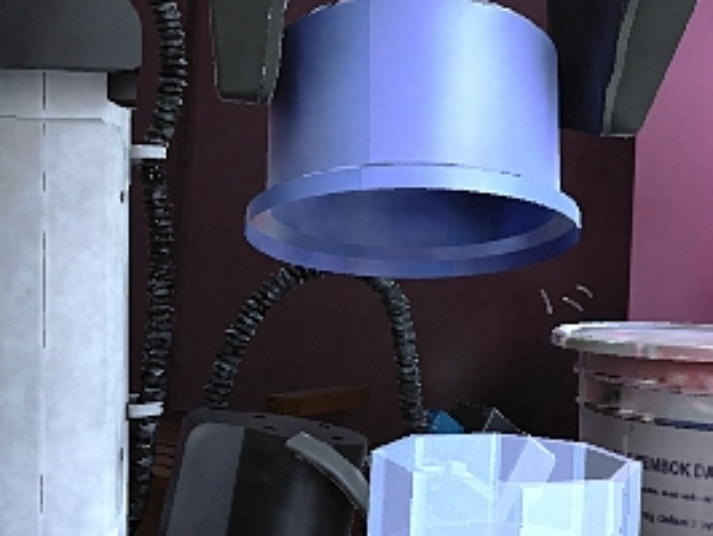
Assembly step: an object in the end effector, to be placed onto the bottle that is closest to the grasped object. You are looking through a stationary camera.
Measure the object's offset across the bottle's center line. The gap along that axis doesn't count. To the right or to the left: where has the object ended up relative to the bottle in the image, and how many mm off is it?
To the left, 10.7 mm
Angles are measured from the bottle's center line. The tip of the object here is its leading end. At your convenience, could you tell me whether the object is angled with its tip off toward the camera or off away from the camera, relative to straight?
Toward
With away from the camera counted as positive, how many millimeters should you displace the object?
4.2 mm
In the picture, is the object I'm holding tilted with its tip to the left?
No
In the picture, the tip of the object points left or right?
right
